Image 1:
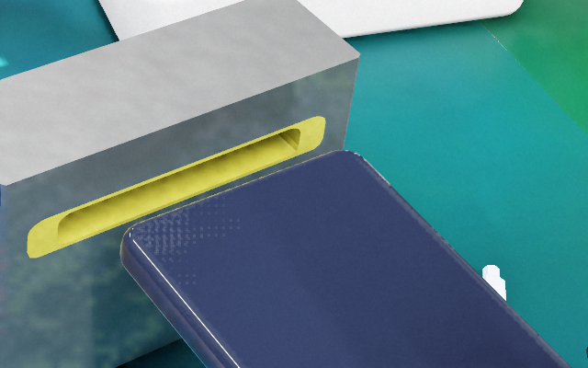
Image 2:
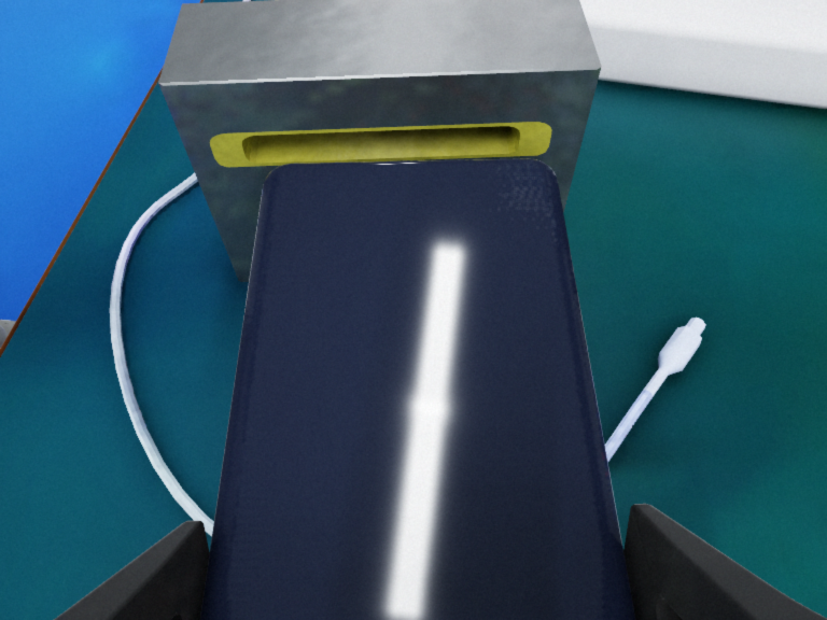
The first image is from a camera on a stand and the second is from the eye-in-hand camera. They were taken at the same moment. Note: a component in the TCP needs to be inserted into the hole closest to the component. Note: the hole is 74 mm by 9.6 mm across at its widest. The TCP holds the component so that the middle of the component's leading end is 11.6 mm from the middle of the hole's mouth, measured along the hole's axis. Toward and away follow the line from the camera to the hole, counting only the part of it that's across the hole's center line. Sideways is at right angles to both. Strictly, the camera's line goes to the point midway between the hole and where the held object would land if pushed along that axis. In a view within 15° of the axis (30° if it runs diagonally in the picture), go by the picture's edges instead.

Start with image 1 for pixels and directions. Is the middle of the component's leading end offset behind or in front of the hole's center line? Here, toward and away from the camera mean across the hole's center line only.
behind
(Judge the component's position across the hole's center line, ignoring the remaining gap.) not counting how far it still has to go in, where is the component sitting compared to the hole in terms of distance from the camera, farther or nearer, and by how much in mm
farther, 2.7 mm
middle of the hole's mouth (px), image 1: (184, 183)
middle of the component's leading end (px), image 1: (234, 194)
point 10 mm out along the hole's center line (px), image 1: (206, 206)
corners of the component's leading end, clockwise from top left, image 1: (120, 225), (343, 142), (338, 166), (117, 249)
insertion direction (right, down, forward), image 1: [-0.60, -0.57, 0.56]
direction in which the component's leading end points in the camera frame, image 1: [-0.58, -0.61, 0.54]
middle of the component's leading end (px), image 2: (409, 168)
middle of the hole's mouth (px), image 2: (381, 144)
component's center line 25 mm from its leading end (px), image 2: (411, 247)
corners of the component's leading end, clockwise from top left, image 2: (274, 159), (544, 154), (539, 177), (281, 182)
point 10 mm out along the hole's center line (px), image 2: (382, 171)
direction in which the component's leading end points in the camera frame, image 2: [-0.01, -0.85, 0.52]
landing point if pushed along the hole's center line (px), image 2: (408, 138)
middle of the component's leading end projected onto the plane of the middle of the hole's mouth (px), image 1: (208, 168)
